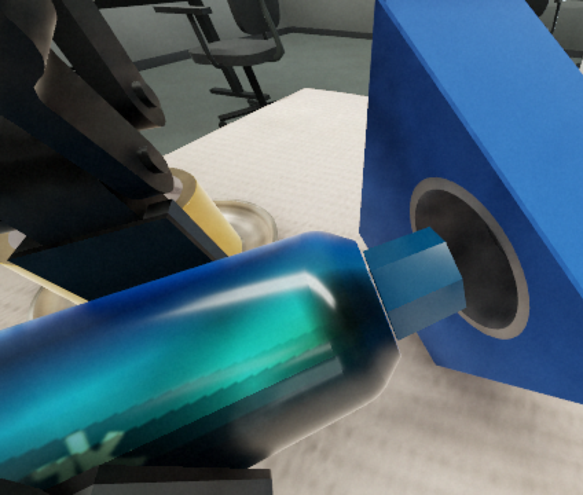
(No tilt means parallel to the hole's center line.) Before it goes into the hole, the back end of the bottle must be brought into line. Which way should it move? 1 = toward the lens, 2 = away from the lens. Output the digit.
1
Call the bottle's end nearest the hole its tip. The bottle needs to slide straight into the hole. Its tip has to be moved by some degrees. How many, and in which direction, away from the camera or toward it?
8 degrees, away from the camera.
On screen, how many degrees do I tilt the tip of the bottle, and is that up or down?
7°, up
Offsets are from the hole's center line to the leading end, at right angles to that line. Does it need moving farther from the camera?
Yes.
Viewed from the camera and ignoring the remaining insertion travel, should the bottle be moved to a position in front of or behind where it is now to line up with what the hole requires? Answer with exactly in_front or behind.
behind
